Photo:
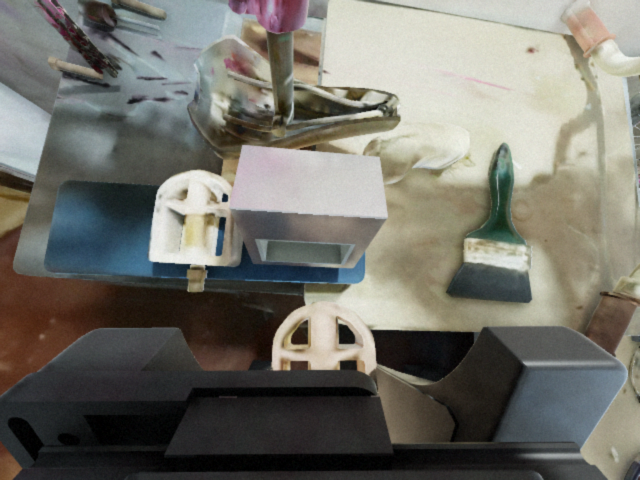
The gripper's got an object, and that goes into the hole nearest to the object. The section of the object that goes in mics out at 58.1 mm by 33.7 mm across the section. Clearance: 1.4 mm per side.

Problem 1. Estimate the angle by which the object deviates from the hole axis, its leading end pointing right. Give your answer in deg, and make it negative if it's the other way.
-1
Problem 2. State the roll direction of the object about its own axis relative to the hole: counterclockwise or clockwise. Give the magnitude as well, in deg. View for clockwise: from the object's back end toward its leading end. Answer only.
counterclockwise, 6°
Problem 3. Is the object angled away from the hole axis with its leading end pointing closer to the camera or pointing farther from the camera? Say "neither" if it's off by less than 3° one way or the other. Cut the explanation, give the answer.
closer
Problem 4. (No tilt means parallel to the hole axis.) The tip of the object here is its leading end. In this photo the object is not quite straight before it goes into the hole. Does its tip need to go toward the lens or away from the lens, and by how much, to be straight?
Away from the lens, 7°
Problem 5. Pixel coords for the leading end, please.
(322, 303)
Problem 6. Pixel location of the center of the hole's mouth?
(304, 253)
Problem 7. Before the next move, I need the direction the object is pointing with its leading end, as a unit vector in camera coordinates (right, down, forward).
[-0.01, -0.94, 0.34]
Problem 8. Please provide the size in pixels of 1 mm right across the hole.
1.4
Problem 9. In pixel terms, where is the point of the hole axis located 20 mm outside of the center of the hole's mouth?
(303, 279)
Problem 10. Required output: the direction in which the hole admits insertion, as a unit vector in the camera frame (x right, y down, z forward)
[0.01, -0.90, 0.44]
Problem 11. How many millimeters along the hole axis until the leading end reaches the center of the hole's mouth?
36.4 mm
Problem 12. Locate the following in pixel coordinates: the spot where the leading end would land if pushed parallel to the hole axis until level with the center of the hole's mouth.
(323, 253)
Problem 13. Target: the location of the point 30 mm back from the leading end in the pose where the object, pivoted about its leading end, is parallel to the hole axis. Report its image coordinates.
(322, 353)
